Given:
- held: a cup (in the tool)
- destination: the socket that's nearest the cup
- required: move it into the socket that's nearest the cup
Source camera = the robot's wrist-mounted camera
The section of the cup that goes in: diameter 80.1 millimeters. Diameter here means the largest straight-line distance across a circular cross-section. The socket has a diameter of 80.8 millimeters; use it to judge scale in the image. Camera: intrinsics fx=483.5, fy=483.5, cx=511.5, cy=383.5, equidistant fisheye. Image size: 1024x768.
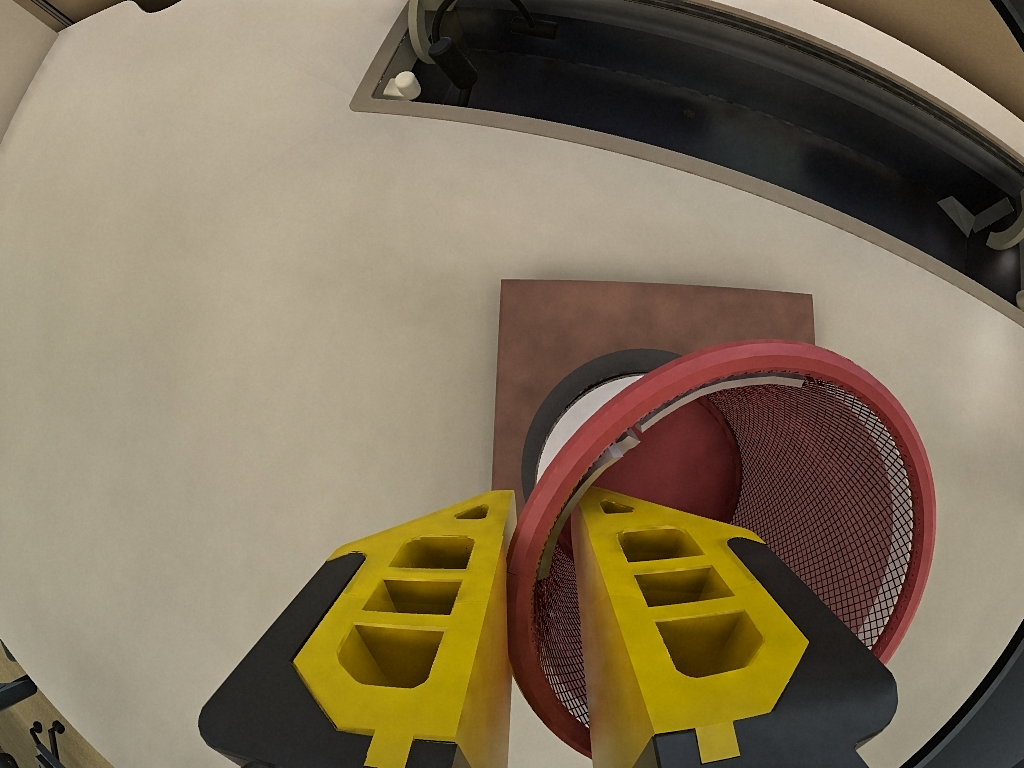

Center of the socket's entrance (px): [643, 470]
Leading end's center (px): [643, 482]
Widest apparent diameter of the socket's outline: 201 px
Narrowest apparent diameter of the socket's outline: 194 px
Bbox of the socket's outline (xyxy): [542, 369, 738, 568]
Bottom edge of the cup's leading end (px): [637, 581]
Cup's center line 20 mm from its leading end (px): [656, 496]
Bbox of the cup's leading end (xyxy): [535, 373, 741, 581]
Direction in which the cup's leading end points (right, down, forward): [0.04, -0.03, 1.00]
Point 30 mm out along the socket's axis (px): [655, 480]
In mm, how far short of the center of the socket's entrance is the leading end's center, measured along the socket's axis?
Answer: Unclear from nearly end-on: about 0 to 21 mm. A look from the side would settle it.
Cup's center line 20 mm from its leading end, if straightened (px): [651, 490]
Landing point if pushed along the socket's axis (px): [638, 478]
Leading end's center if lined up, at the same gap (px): [648, 475]
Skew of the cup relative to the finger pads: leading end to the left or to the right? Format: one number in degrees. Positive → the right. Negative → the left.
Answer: -0.3
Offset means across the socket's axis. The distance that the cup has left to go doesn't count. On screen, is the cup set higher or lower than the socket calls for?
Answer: lower
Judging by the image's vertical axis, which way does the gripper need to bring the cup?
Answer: Up
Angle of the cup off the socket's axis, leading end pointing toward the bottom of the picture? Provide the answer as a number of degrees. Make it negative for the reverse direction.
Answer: -5.8
